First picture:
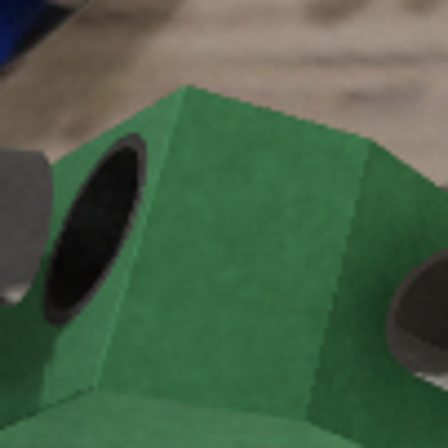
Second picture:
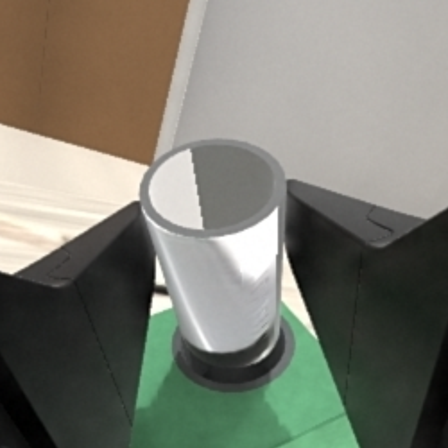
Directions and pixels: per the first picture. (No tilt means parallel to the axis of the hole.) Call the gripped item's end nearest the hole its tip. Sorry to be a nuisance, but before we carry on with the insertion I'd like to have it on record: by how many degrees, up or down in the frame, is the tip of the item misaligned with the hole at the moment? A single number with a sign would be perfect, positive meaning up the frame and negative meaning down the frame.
+11°
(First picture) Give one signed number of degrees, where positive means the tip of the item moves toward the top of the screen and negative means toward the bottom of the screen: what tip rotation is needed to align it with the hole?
-11
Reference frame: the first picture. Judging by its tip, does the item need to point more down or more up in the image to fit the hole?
down
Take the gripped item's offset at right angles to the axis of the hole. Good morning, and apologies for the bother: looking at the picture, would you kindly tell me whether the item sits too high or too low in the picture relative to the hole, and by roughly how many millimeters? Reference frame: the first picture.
Too low, by 3.0 mm
